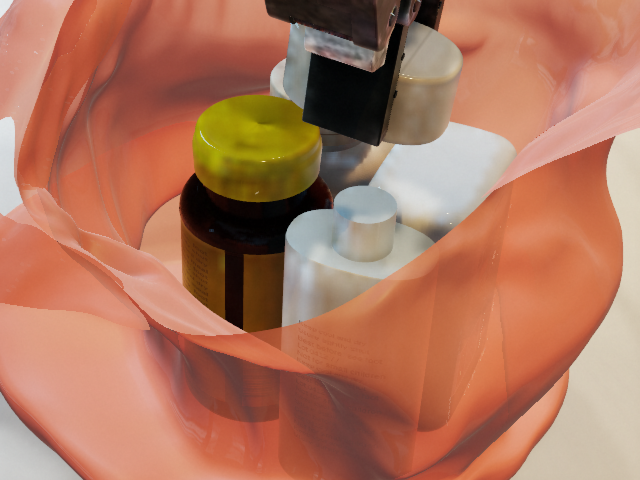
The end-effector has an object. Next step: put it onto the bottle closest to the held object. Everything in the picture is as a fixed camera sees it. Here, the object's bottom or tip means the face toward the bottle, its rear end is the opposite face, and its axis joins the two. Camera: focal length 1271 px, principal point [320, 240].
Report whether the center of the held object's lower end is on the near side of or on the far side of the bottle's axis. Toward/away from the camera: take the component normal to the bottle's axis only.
near side

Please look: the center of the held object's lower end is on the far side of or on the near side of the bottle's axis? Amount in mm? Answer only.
near side, 2.4 mm

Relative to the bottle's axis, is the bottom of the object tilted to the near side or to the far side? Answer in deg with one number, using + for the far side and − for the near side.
5

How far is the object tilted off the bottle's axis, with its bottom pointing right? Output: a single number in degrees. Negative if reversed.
-5

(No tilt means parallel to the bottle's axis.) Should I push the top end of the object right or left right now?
Left
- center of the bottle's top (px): [365, 204]
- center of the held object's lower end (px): [365, 101]
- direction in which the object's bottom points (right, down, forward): [-0.13, 0.72, 0.69]
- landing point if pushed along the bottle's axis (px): [357, 208]
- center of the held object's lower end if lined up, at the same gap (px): [374, 97]
